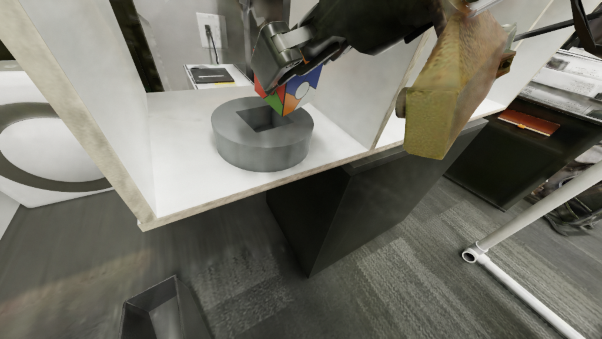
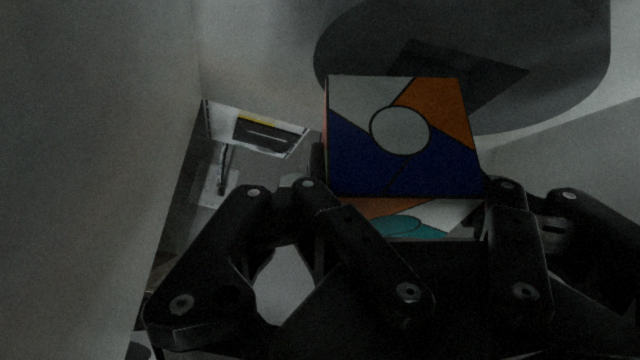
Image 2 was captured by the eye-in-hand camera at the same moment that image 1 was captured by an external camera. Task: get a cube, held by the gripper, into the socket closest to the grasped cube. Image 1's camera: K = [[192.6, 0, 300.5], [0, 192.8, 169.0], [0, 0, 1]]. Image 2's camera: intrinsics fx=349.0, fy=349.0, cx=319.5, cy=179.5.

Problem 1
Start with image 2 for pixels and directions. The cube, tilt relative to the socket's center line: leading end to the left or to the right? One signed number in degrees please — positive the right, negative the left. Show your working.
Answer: Leading end at [380, 116]
50 mm back along its center line: [389, 209]
If it were straight, that would be at [364, 214]
The difference has a component of 25.4 px to the right
At about 2.26 px/mm, that's 25.4 / 2.26 = 11.2 mm
Its tail end leans asin(11.2 / 50) = 13° that way, so its leading end points to the left
Final answer: -13

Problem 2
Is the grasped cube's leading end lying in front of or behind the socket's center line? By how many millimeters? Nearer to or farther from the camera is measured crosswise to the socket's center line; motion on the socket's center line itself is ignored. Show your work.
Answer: Image 2: leading end at [380, 116], socket at [440, 85]
Image 1: leading end at [284, 95], socket at [264, 117]
Let g be the gap along the axis, d the offset away from image 2's camera, and s the offset to the right in image 2
s ≈ -27.7 mm
In image 2 it looks 15.8 mm out along the axis: 0.86 g + 0.51 d + 0.04 s = 15.8
In image 1 it looks 25.8 mm across the axis (right is positive): -0.76 d - 0.65 s = 25.8
Solving: g = 25.7 mm, d = -10.3 mm
Final answer: 10.3 mm in front

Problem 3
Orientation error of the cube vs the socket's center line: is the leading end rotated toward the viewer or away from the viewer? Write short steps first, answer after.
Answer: If it were straight, the cube would be seen about 65° from end-on
It's seen about 53° from end-on
Its tail end leans 65 - 53 = 12° toward the viewer, so its leading end points away from the viewer
Final answer: Away

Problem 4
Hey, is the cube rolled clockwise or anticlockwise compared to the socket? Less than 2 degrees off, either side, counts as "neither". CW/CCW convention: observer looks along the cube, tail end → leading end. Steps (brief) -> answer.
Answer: Across its leading end, its midline runs from [322, 115] to [437, 117]
Matched to the socket, that would run from [323, 110] to [434, 122]
So it's rolled about 8° anticlockwise
Final answer: Anticlockwise

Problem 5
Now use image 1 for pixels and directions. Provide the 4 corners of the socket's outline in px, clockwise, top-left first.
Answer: [235, 111], [271, 104], [294, 122], [256, 132]

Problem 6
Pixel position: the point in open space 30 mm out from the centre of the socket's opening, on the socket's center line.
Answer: [265, 95]

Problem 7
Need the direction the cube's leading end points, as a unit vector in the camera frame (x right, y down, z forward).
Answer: [-0.17, 0.49, 0.86]

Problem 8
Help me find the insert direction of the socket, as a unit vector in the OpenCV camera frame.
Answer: [-0.13, 0.73, 0.67]

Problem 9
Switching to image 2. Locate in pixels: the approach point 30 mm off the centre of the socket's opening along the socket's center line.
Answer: [434, 138]

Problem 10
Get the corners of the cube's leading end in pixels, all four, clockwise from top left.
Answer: [325, 73], [459, 76], [420, 148], [320, 147]

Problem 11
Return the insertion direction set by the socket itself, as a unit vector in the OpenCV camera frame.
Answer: [0.19, -0.95, 0.23]

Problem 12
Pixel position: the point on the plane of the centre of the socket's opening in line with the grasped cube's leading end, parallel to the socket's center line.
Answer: [387, 71]

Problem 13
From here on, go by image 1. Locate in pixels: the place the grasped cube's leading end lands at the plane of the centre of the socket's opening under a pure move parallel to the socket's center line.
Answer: [283, 113]

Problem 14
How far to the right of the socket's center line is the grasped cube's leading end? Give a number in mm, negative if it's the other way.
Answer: 25.1
